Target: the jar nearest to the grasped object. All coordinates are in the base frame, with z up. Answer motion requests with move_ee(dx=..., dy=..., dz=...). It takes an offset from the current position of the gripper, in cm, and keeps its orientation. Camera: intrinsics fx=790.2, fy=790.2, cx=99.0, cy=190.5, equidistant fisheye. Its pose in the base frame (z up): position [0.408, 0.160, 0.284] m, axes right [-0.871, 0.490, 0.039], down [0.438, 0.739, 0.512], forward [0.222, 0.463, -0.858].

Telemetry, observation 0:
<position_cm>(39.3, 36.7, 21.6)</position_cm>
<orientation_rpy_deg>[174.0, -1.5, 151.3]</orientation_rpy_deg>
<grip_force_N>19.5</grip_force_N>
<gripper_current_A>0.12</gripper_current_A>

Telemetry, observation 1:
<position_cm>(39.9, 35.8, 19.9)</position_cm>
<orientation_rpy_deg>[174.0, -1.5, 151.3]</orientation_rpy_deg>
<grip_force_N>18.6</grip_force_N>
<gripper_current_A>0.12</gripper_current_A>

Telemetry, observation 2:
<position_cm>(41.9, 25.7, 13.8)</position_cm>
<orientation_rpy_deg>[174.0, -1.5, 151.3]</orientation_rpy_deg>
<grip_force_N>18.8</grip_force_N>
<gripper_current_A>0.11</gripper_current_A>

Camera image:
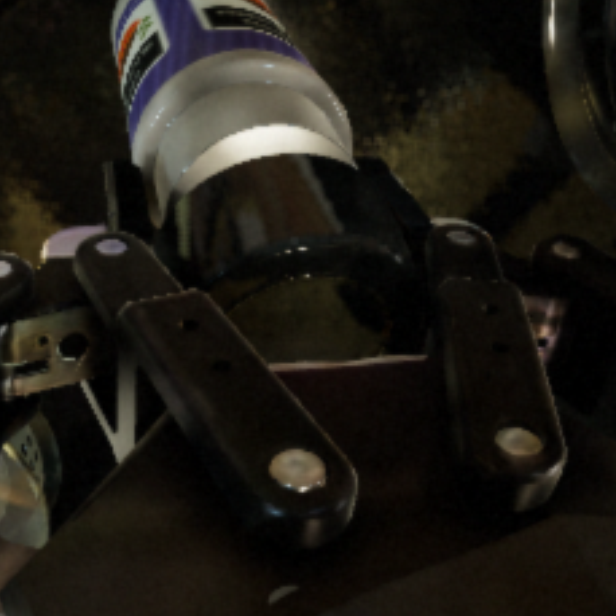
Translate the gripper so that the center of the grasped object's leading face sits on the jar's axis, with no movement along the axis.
move_ee(dx=-0.1, dy=-0.3, dz=0.0)

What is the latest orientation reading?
[174.0, -1.5, 151.3]
